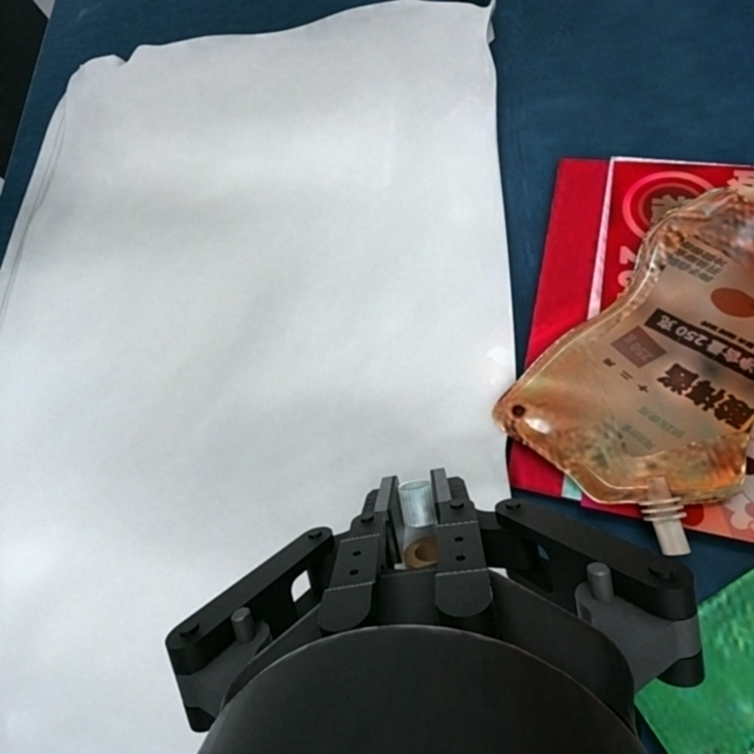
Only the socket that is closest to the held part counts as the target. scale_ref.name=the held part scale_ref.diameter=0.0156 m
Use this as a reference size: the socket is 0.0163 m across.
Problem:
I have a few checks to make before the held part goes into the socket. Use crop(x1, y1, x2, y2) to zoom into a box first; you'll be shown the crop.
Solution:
crop(380, 450, 510, 580)
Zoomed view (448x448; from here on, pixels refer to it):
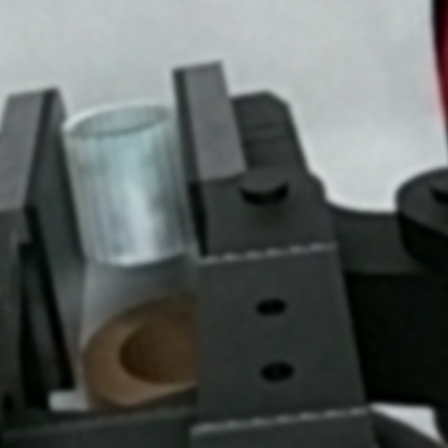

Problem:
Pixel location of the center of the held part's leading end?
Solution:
(143, 244)

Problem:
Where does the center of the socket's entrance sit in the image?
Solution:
(181, 347)

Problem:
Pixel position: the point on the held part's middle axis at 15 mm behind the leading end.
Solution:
(121, 129)

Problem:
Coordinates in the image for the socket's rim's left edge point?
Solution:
(118, 358)

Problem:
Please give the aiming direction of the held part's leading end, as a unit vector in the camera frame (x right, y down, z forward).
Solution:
[0.18, 0.98, -0.01]

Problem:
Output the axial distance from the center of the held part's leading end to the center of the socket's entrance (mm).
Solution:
12 mm

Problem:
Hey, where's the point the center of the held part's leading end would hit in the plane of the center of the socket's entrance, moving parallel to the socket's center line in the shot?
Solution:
(159, 329)

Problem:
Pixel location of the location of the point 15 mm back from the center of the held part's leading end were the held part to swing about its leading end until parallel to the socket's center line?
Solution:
(122, 135)

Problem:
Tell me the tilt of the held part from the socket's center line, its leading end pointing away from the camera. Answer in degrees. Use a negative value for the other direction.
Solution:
-8

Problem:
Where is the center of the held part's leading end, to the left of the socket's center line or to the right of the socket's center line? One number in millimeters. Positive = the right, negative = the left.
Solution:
-2

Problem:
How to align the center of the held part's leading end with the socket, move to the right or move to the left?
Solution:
Right

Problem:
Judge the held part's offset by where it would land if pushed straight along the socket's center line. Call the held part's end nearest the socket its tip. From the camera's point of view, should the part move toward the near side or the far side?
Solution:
Toward the near side.

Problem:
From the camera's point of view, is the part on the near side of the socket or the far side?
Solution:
The far side.

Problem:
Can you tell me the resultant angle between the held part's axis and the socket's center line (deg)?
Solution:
8°
